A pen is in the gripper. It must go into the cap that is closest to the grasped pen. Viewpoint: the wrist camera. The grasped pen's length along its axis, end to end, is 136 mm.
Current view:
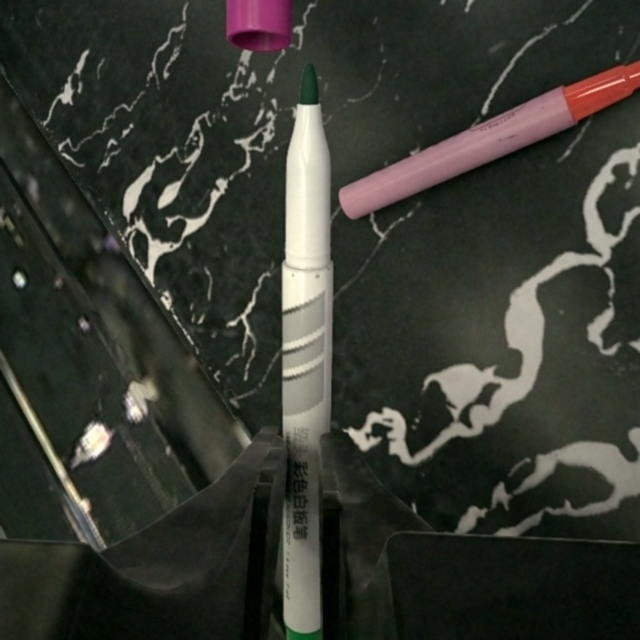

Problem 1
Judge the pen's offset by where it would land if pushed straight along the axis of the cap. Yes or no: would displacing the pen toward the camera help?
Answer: Yes
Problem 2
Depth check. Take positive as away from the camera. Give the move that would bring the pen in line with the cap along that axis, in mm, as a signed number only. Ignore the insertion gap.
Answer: -3.4
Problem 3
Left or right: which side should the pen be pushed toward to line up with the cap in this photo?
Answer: left
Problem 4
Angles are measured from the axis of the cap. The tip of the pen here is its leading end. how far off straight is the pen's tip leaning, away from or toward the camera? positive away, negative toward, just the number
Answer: -18.9°
